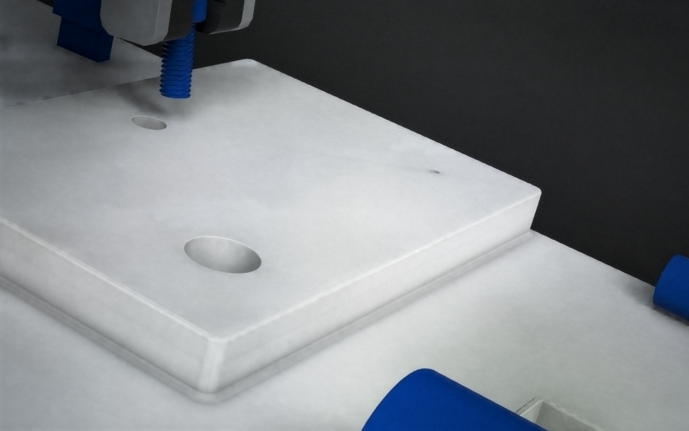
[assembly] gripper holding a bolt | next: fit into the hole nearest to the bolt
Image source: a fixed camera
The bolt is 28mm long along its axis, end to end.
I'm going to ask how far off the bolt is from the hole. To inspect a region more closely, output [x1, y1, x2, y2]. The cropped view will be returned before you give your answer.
[100, 30, 230, 160]
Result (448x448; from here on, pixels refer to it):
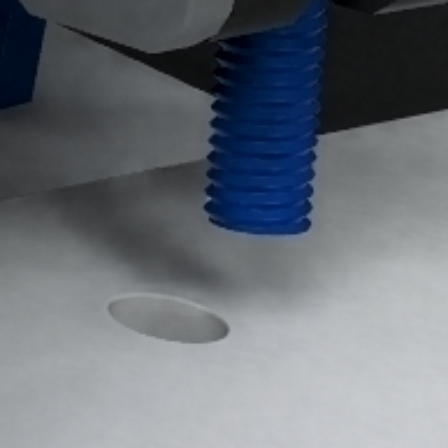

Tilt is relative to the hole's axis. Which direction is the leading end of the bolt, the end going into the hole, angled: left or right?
right

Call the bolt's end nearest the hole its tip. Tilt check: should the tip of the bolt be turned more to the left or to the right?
left
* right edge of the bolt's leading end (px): (311, 226)
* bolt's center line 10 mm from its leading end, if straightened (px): (282, 96)
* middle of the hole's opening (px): (168, 317)
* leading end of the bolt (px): (257, 221)
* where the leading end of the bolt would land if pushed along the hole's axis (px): (235, 324)

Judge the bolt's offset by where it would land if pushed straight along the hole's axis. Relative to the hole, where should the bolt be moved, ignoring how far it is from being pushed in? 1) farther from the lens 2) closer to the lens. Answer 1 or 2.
2

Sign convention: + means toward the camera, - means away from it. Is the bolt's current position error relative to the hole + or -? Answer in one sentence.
The error is -.
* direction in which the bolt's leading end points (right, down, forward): [-0.11, 0.94, 0.31]

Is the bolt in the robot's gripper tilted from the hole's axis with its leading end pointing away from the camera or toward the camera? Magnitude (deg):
toward, 5°
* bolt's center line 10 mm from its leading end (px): (266, 91)

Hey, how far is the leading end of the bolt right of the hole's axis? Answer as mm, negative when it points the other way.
5

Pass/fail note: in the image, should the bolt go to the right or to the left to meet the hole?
To the left

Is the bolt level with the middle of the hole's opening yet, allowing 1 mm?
no
